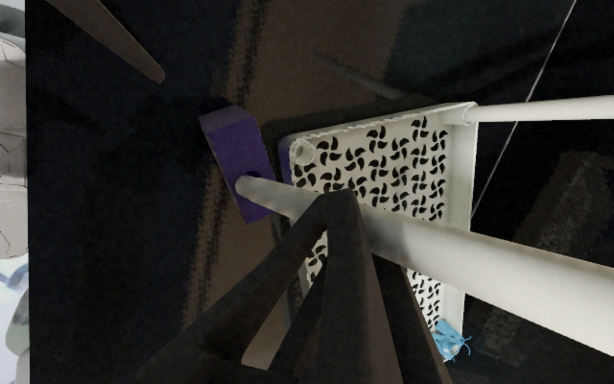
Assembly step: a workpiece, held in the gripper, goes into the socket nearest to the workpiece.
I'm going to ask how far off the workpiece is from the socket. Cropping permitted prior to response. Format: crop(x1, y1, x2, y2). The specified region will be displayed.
crop(190, 140, 290, 240)
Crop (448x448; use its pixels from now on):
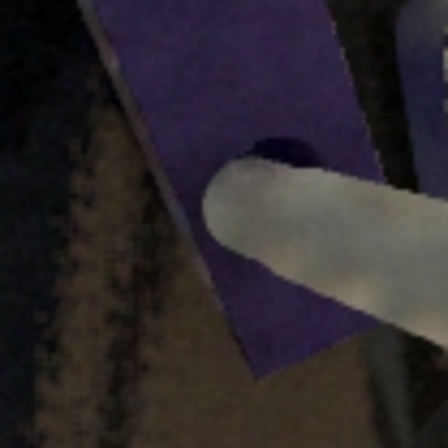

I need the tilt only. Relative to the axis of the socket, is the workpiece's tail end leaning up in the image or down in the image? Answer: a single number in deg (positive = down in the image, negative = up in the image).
-10

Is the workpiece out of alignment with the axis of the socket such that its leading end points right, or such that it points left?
Left

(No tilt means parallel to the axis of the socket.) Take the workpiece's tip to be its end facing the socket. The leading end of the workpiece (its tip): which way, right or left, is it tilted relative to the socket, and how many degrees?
Left, 12°

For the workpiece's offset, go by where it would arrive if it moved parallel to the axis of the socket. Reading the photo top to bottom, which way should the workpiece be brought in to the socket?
Toward the bottom

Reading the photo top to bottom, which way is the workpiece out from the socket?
Toward the top

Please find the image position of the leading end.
(245, 203)

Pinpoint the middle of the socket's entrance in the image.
(277, 187)

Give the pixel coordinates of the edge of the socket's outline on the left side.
(224, 196)

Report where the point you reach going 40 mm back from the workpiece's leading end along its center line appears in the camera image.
(401, 257)

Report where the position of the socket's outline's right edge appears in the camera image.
(329, 178)

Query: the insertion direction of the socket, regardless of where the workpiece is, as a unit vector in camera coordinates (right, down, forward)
[-0.42, -0.38, 0.82]

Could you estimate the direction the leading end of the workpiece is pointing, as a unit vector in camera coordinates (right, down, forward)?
[-0.60, -0.16, 0.78]

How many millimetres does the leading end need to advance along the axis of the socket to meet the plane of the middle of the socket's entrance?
12.2 mm

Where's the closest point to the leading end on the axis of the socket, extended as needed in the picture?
(301, 218)

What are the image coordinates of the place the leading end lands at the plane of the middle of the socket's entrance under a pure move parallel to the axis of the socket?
(224, 172)
